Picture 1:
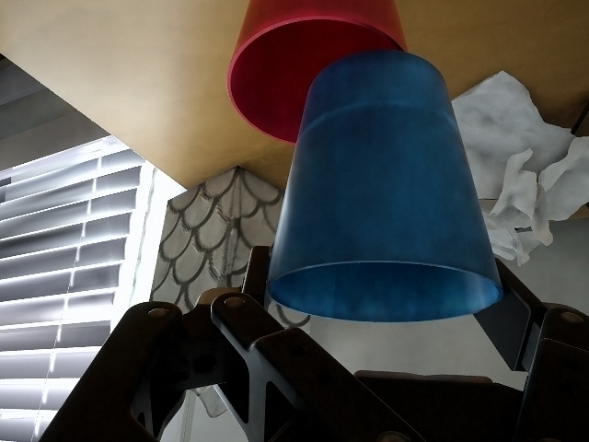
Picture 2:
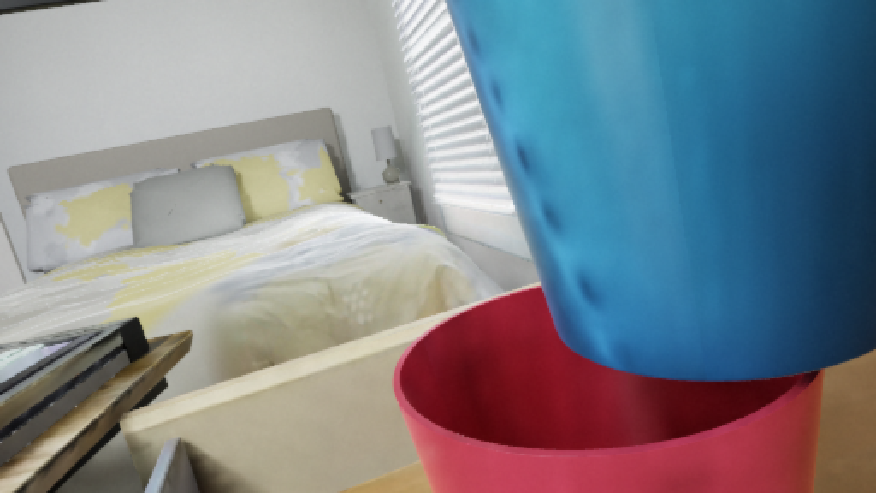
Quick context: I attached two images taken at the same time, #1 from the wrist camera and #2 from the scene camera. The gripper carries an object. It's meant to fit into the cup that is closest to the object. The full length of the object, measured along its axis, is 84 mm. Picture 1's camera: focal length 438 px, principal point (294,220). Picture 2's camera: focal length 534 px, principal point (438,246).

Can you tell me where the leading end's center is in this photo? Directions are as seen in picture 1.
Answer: (375,100)
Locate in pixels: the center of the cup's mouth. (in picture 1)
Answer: (319,93)
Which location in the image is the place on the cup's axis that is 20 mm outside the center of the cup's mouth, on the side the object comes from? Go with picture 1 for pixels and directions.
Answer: (318,133)
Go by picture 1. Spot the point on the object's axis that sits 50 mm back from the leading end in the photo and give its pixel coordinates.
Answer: (376,209)
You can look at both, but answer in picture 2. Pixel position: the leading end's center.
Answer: (708,307)
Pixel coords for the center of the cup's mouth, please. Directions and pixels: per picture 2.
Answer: (584,336)
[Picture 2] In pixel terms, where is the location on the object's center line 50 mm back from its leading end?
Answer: (671,31)
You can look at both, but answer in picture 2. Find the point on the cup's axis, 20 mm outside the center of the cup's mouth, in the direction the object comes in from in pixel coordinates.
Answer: (568,238)
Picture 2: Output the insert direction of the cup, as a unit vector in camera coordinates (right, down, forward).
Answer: [0.21, 0.96, 0.19]
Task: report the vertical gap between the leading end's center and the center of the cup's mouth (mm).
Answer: 2.2 mm
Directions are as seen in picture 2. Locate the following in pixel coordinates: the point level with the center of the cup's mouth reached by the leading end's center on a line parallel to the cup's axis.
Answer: (709,319)
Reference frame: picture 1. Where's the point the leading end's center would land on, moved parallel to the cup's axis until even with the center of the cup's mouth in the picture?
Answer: (374,96)
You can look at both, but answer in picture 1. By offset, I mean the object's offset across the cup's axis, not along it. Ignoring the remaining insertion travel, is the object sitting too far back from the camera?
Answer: Yes.
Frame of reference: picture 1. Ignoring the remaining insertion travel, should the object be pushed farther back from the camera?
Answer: No.
